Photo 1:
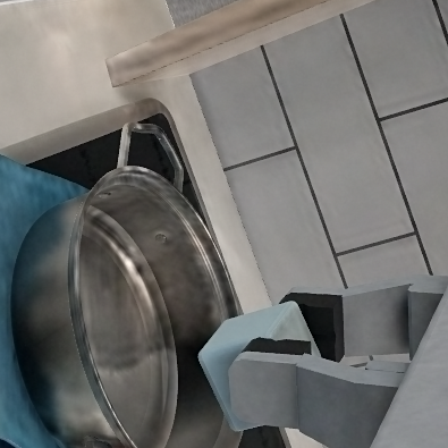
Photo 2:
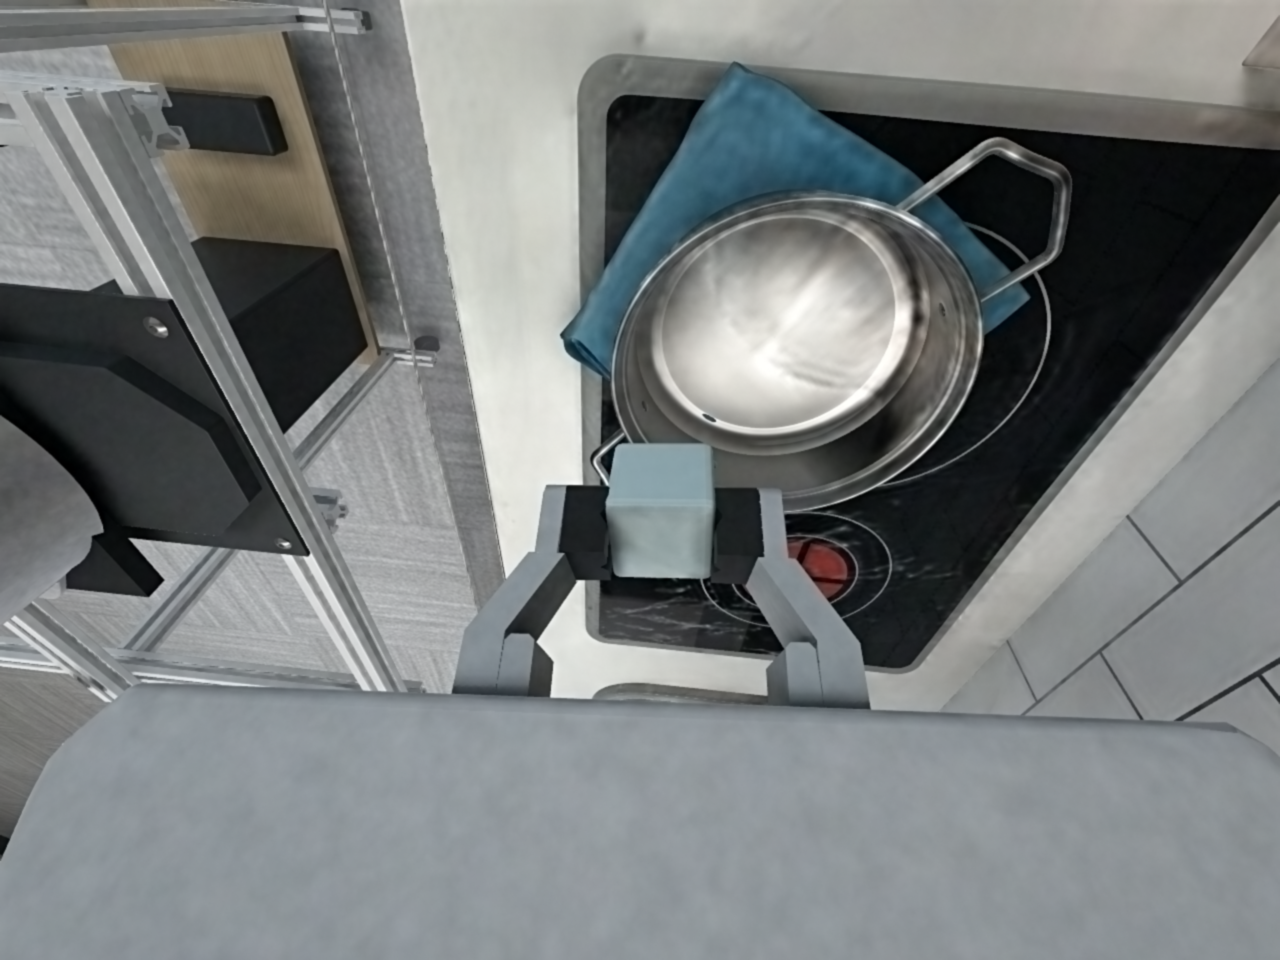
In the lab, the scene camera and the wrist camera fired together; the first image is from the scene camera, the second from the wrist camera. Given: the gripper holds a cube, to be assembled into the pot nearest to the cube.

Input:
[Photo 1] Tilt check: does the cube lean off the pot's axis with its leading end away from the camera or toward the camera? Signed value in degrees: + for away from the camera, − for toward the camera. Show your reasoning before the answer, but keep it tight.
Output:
If it were straight, the cube would be seen about 63° from end-on
It's seen about 63° from end-on
Its rear end leans 63 - 63 = 0°
Answer: 0

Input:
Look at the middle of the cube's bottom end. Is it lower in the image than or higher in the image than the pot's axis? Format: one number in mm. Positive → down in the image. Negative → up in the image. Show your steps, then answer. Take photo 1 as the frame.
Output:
Leading end at (226, 375), pot at (169, 321)
Gap along the axis ≈ 29.4 mm
Pushed straight in, it lands at (138, 395)
Its miss has a component of 64.1 px down in the image
Scale that way ≈ 3.37 px/mm
Offset = 64.1 / 3.37 = 19.0 mm
Answer: 19.0

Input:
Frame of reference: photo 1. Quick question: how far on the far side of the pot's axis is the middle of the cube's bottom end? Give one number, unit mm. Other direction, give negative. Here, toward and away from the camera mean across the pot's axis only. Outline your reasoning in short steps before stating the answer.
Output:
Photo 1: leading end at (226, 375), pot at (169, 321)
Photo 2: leading end at (664, 479), pot at (785, 389)
Let g be the gap along the axis, d the offset away from photo 1's camera, and s the offset downward in photo 1
s ≈ 19.0 mm
In photo 1 it looks 11.6 mm out along the axis: 0.87 g + 0.49 d - 0.01 s = 11.6
In photo 2 it looks -34.0 mm across the axis (right is positive): 0.8 d - 0.59 s = -34.0
Solving: g = 29.6 mm, d = -28.5 mm
Answer: -28.5
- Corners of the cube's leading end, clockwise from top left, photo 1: (222, 319), (257, 394), (231, 434), (193, 355)
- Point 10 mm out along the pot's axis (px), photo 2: (789, 409)
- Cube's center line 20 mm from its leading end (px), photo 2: (661, 534)
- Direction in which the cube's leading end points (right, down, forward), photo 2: [0.07, -0.64, 0.77]
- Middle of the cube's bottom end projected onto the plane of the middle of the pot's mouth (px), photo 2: (669, 413)
